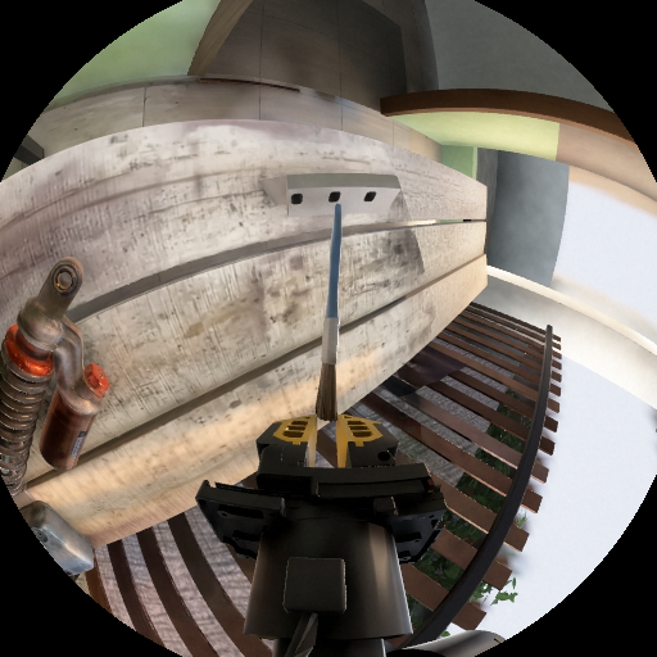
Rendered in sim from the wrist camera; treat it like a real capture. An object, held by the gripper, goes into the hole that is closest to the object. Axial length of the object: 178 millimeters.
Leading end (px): (338, 203)
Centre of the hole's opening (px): (334, 197)
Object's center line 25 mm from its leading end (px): (336, 227)
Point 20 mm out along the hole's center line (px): (338, 215)
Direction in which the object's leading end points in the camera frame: [0.06, -0.99, 0.10]
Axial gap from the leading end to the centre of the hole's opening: 0.8 cm
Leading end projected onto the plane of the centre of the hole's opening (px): (336, 196)
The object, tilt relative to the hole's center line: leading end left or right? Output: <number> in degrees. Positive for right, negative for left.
12
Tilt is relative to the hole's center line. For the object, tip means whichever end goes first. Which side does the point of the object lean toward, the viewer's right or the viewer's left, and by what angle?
The viewer's right, 12°
